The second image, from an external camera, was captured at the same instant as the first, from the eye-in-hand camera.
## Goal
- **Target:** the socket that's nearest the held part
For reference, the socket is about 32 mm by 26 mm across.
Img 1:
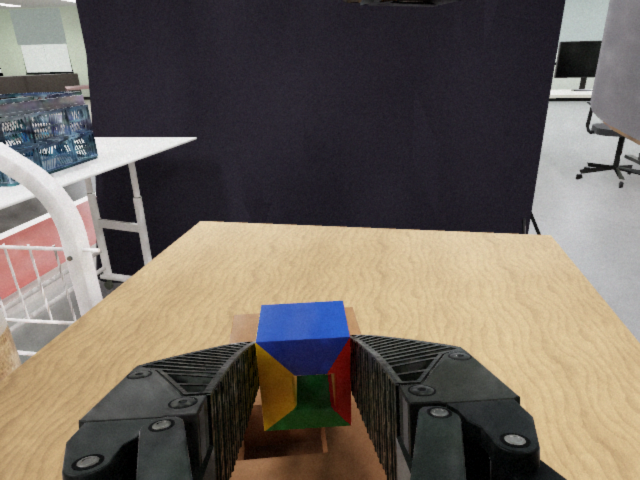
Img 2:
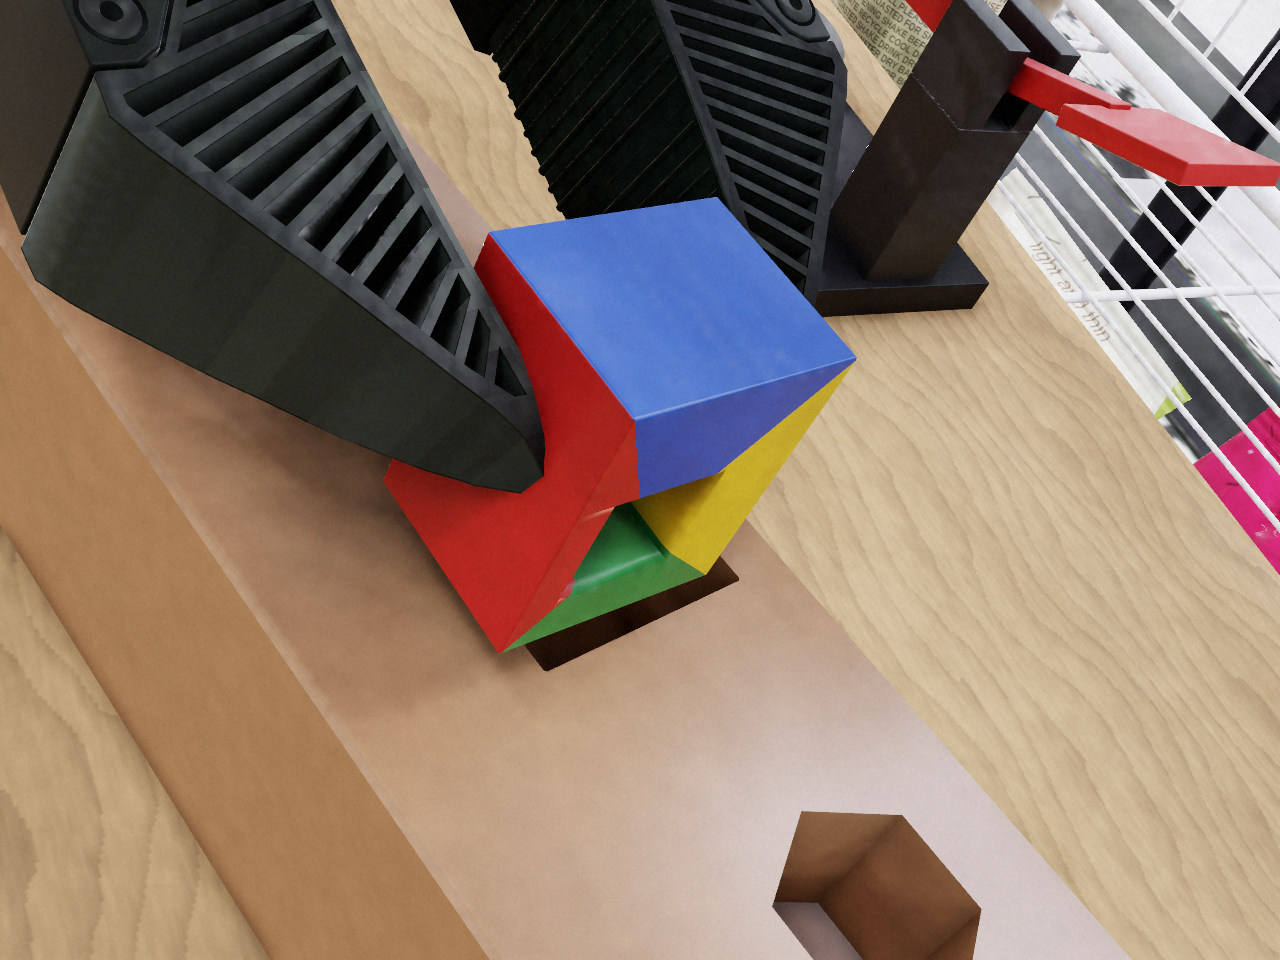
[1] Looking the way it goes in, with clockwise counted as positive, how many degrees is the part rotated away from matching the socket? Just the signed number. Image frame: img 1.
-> +3

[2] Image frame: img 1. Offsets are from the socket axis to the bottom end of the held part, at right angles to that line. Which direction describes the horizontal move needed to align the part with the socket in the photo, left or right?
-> Left

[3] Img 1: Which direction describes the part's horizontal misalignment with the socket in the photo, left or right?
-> Right

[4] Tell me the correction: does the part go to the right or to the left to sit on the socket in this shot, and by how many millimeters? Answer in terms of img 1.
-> To the left, 10.1 millimeters

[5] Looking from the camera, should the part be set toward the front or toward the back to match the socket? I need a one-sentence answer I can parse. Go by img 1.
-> It should be set toward the front.

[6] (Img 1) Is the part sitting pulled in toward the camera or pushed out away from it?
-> Pushed out away from the camera, 1.3 mm.

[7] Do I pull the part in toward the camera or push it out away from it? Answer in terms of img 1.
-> Pull it in toward the camera, 1.3 mm.
